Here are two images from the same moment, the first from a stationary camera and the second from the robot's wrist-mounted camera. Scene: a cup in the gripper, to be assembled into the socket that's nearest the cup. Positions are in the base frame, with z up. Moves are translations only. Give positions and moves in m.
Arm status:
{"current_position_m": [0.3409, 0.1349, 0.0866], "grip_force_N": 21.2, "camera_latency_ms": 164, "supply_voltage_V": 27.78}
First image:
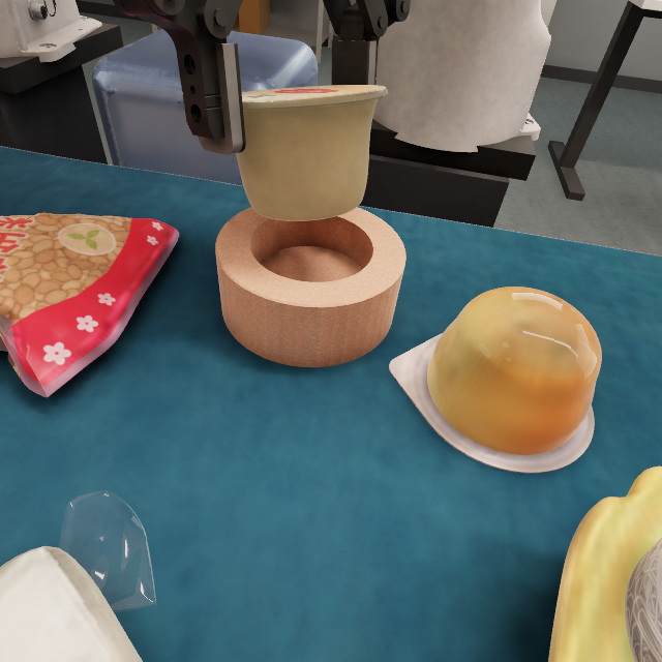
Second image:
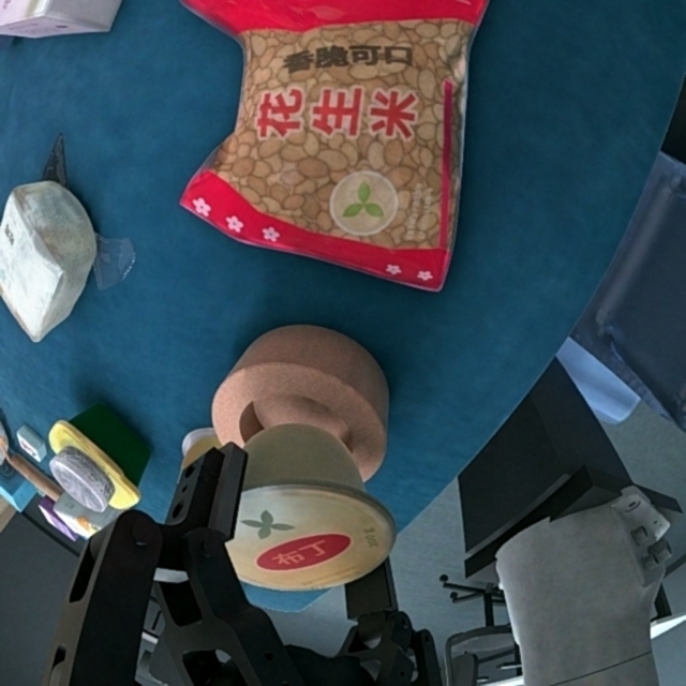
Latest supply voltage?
27.78 V
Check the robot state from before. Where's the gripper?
[0.3409, 0.1349, 0.0866]
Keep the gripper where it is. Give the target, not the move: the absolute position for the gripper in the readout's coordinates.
[0.3409, 0.1349, 0.0866]
